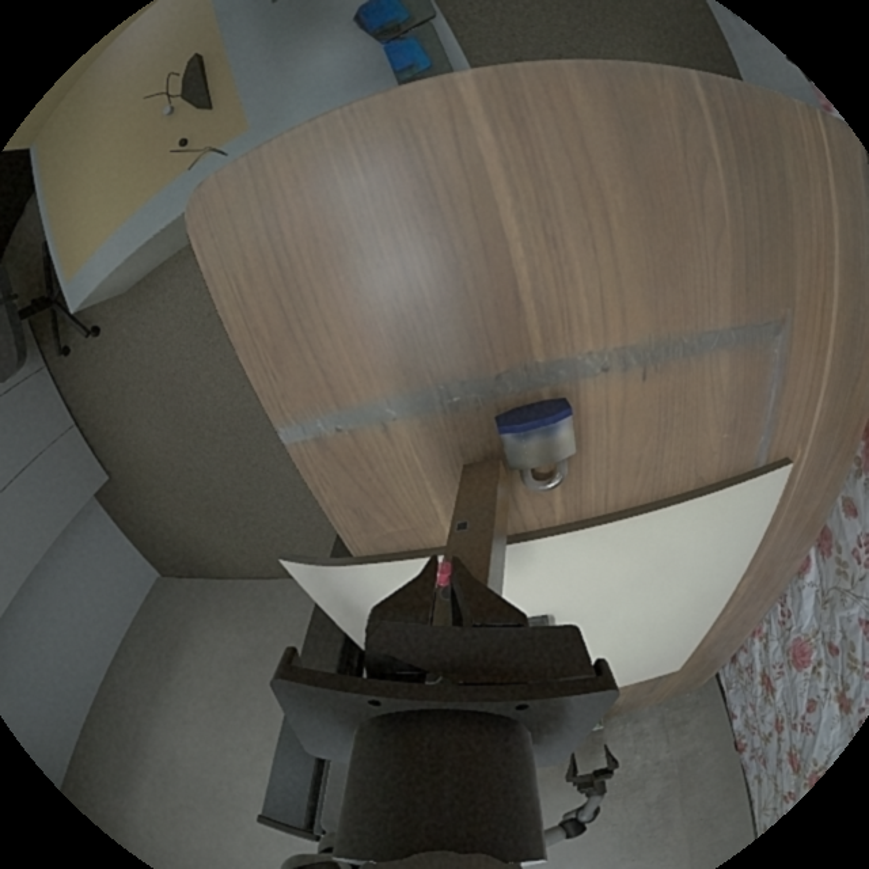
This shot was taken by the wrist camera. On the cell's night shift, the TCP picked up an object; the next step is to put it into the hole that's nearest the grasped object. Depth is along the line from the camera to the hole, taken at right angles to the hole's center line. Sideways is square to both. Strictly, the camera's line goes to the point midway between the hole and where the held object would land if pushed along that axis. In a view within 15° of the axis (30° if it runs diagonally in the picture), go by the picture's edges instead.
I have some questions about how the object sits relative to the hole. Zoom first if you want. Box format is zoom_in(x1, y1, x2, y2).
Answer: zoom_in(370, 500, 510, 640)
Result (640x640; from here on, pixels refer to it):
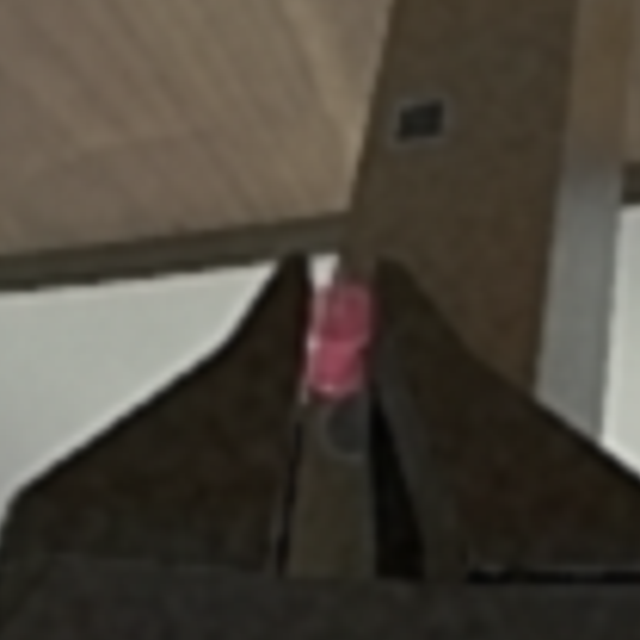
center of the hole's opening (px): (362, 420)
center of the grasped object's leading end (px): (332, 371)
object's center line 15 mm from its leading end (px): (340, 303)
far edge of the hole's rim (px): (346, 396)
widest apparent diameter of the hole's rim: 78 px
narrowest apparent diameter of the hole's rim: 60 px
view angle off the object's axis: 32°
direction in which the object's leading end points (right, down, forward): [-0.04, 0.82, 0.57]
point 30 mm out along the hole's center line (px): (272, 285)
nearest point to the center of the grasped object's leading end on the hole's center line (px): (330, 373)
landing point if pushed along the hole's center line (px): (364, 419)

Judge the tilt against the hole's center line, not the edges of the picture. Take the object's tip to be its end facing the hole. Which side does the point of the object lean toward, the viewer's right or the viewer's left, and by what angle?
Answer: The viewer's left, 20°

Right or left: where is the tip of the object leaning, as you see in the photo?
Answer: left

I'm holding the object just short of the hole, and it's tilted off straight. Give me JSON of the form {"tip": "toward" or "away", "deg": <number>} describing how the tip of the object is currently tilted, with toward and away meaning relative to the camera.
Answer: {"tip": "away", "deg": 15}

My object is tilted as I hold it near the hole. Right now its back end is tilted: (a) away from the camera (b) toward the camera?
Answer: b
